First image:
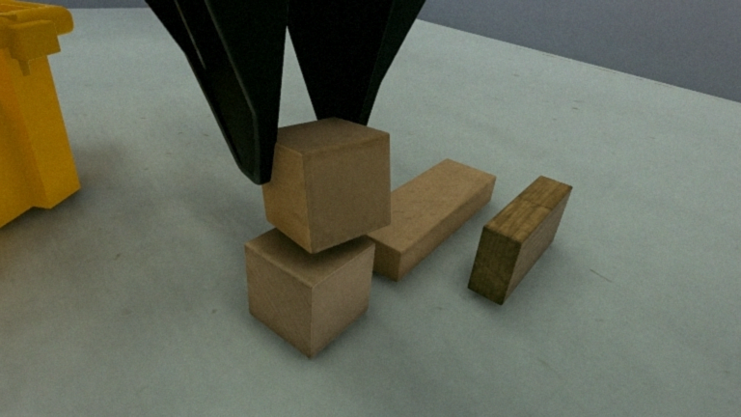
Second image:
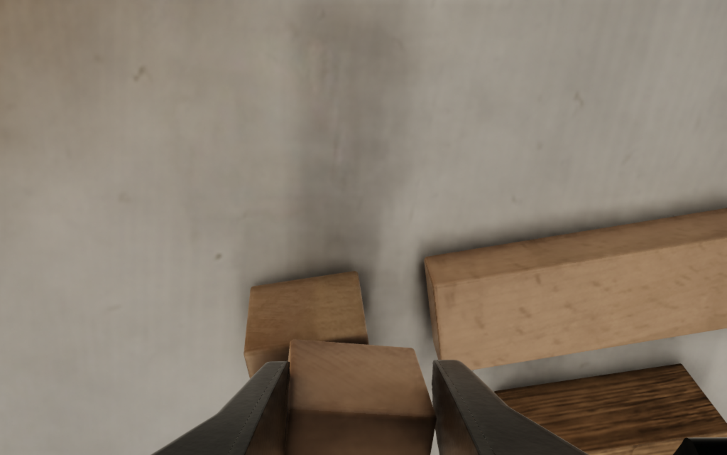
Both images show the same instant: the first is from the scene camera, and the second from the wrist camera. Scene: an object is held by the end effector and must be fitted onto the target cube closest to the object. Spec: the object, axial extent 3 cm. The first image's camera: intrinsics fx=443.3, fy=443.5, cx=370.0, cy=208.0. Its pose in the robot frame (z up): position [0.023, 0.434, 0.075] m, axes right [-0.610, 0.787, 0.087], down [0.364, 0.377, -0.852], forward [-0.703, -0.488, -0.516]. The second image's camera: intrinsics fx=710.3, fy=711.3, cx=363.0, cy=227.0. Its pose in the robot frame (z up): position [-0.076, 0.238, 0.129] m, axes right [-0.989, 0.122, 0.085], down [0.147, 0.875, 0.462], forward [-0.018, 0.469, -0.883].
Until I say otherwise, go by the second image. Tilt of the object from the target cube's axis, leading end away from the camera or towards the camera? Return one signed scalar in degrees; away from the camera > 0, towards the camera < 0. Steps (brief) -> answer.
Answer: If it were straight, the object would be seen about 41° from end-on
It's seen about 32° from end-on
Its tail end leans 41 - 32 = 9° towards the camera, so its leading end points away from the camera
=> +9

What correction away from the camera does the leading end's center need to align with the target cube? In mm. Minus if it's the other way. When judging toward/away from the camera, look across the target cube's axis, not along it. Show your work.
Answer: The second image: leading end at [345, 397], target cube at [314, 392]
The first image: leading end at [327, 223], target cube at [311, 242]
Let g be the gap along the axis, d the offset away from the second image's camera, and s the offset to the right in the second image
s ≈ 7.5 mm
In the second image it looks 1.6 mm out along the axis: 0.65 g + 0.76 d - 0.02 s = 1.6
In the first image it looks 6.3 mm out along the axis: 0.81 g - 0.44 d + 0.39 s = 6.3
Solving: g = 3.7 mm, d = -0.9 mm
=> +0.9

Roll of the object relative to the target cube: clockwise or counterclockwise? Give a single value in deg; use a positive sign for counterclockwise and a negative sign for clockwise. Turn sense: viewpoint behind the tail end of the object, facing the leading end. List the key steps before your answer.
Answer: Across its leading end, its midline runs from [284, 393] to [406, 401]
Matched to the target cube, that would run from [285, 407] to [406, 387]
So it's rolled about 15° clockwise
=> -15

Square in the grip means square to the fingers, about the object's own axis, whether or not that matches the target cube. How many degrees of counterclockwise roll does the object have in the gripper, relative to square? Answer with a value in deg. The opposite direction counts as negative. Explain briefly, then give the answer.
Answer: Across its leading end, its midline runs from [284, 393] to [406, 401]
Square in the fingers, that would run from [284, 401] to [406, 393]
So it's rolled about 8° clockwise
=> -8
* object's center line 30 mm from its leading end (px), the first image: [320, 132]
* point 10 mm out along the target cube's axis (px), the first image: [311, 215]
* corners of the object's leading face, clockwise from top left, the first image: [265, 221], [340, 197], [392, 225], [311, 256]
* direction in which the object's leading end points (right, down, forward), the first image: [0.03, 0.91, 0.41]
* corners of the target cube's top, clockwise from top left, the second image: [241, 353], [368, 334], [381, 427], [265, 445]
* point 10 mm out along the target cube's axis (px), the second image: [315, 420]
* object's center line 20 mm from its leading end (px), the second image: [351, 446]
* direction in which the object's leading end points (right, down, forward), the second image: [-0.09, -0.31, 0.95]
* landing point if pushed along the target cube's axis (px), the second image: [345, 387]
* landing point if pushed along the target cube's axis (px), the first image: [327, 232]

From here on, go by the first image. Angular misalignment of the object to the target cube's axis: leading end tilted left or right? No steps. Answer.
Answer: right

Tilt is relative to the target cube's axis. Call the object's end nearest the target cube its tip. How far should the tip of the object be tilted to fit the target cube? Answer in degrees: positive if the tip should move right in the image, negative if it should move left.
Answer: -6°
